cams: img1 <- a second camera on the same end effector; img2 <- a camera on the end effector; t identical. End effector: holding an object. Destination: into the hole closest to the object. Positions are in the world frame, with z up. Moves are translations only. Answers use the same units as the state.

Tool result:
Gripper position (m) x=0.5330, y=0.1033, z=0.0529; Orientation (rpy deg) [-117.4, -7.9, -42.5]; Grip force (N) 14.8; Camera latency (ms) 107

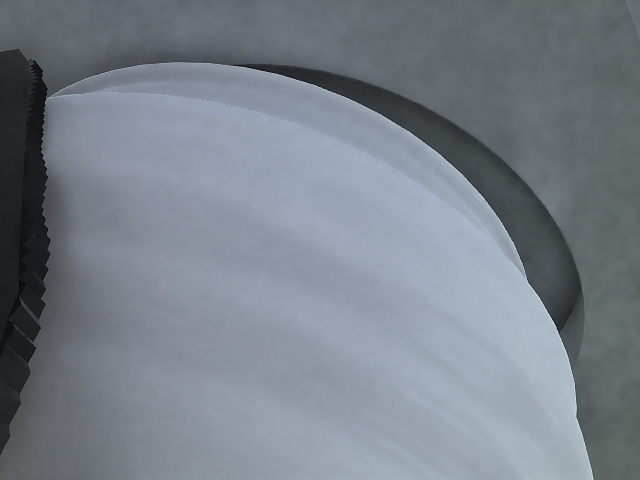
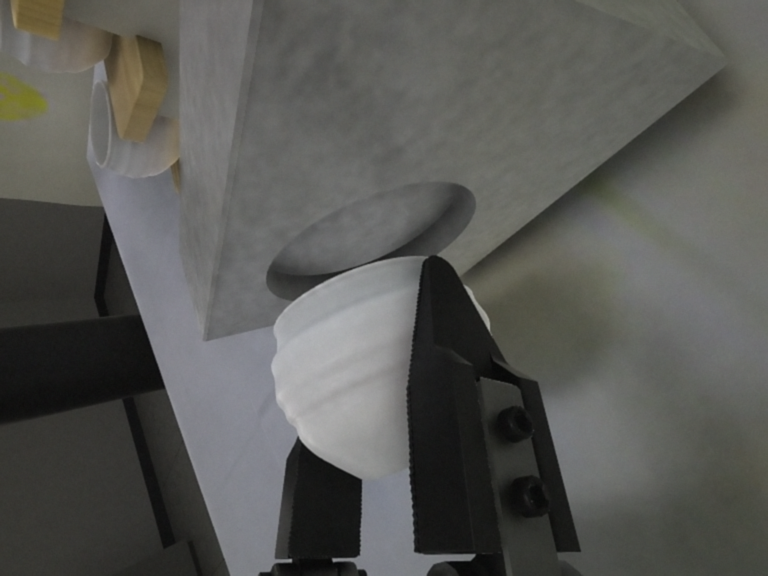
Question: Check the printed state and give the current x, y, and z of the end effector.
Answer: x=0.5330, y=0.1033, z=0.0529
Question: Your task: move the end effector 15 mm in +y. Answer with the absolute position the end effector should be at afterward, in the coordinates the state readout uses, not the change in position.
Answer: x=0.5330, y=0.1183, z=0.0529
